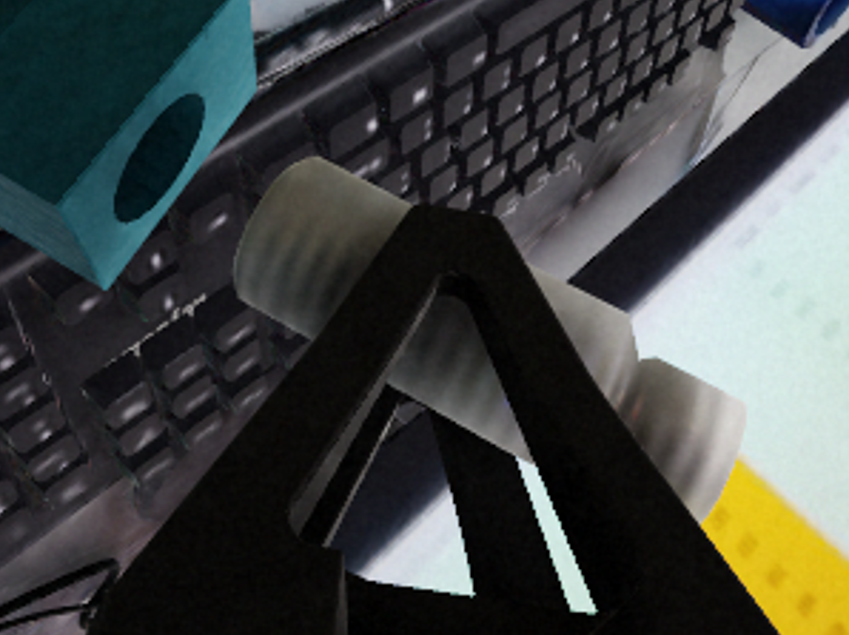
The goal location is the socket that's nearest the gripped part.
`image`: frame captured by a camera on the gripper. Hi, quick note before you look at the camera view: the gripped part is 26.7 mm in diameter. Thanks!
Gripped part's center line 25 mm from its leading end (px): (401, 291)
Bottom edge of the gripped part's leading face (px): (233, 292)
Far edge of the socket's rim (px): (182, 170)
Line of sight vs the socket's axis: 69.6 degrees
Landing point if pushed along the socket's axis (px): (139, 147)
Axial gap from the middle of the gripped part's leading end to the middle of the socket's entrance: 27.5 mm
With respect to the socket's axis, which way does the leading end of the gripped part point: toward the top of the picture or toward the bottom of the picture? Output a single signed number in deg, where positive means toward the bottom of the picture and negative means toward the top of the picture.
1.2
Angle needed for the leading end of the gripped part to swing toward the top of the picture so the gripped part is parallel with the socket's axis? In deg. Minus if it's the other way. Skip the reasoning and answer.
1.2
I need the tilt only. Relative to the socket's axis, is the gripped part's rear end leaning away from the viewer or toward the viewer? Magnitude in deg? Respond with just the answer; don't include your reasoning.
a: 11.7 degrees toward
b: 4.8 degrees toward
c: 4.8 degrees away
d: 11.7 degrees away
b
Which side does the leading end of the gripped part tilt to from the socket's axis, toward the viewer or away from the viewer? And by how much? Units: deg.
4.8 degrees away
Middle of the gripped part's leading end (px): (272, 222)
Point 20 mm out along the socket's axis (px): (251, 208)
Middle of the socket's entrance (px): (161, 158)
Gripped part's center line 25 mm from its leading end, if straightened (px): (400, 295)
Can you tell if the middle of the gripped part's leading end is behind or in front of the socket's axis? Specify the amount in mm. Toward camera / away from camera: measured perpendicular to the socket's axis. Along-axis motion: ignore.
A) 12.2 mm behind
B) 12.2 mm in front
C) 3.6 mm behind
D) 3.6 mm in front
B
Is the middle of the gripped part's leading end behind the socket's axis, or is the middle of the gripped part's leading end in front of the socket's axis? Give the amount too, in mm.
12.2 mm in front
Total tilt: 5.0 degrees
